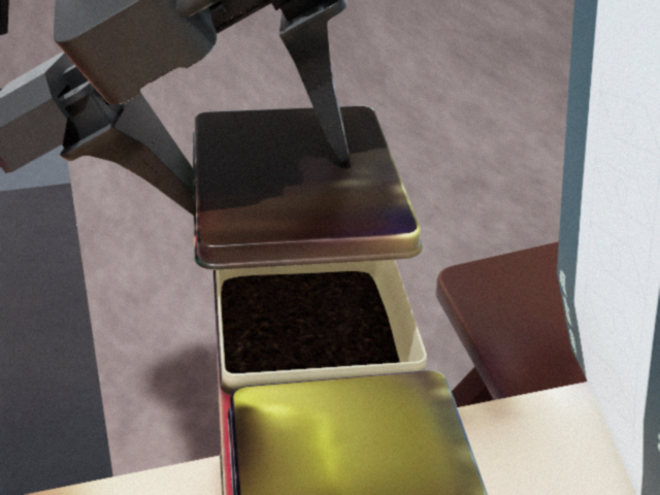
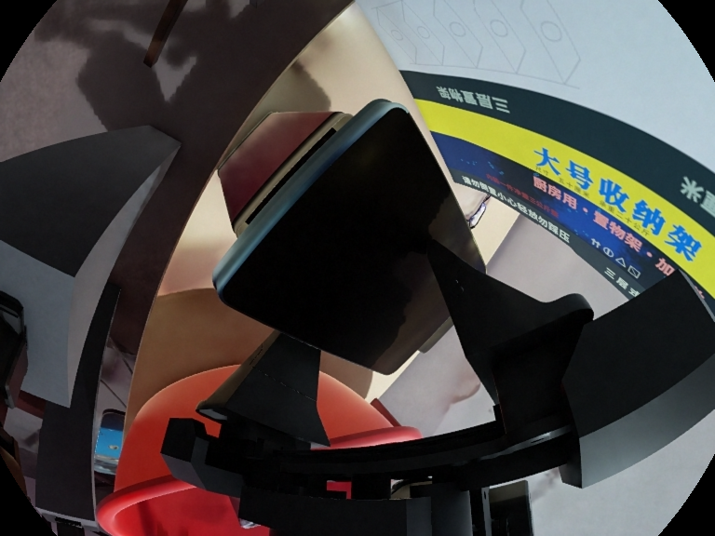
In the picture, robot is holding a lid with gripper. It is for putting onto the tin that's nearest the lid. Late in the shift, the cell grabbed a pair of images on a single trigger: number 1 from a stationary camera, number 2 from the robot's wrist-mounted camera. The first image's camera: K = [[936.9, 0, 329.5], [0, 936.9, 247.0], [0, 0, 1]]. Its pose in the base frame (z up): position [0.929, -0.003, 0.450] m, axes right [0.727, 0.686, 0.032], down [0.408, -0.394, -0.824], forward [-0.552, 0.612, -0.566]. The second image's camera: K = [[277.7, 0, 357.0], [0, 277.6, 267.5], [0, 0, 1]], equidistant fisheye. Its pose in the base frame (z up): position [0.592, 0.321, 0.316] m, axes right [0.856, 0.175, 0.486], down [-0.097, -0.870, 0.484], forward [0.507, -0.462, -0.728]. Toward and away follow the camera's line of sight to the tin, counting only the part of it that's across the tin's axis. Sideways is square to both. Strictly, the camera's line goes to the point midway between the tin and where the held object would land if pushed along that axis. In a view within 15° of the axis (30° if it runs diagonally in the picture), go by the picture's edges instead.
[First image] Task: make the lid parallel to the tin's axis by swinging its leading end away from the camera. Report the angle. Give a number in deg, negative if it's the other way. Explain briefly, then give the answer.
Leading end at (296, 187)
10 mm back along its center line: (296, 168)
If it were straight, that would be at (297, 168)
The difference has a component of 0.1 px away from the camera
At about 1.09 px/mm, that's 0.1 / 1.09 = 0.1 mm
Its rear end leans asin(0.1 / 10) = 1° that way, so its leading end points towards the camera
So: 1
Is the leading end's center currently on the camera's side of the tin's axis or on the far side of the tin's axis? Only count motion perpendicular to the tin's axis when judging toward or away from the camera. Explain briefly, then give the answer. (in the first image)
The first image: leading end at (296, 187), tin at (310, 284)
The second image: leading end at (383, 270), tin at (355, 233)
Let g be the gap along the axis, d the offset away from the first image's camera, and s the offset to the right in the first image
s ≈ -7.4 mm
In the first image it looks 44.4 mm out along the axis: 0.8 g + 0.6 d + 0.01 s = 44.4
In the second image it looks 20.7 mm out along the axis: 0.62 g - 0.77 d + 0.16 s = 20.7
Solving: g = 48.0 mm, d = 10.2 mm
So: far side
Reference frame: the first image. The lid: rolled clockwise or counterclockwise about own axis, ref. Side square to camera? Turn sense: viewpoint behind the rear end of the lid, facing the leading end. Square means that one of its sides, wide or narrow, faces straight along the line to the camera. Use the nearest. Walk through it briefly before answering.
Across its leading end, its midline runs from (193, 192) to (397, 182)
Square to the camera, that would run from (193, 187) to (398, 187)
So it's rolled about 6° counterclockwise
So: counterclockwise
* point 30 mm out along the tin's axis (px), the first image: (311, 232)
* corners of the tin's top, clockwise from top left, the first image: (211, 219), (380, 212), (430, 362), (221, 377)
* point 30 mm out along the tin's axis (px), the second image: (382, 255)
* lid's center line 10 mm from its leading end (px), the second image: (395, 281)
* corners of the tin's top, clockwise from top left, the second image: (348, 107), (438, 235), (360, 319), (230, 235)
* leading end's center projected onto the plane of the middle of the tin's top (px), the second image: (338, 231)
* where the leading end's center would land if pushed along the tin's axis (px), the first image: (295, 271)
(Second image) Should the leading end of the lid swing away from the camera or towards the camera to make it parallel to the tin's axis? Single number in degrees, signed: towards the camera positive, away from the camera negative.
1
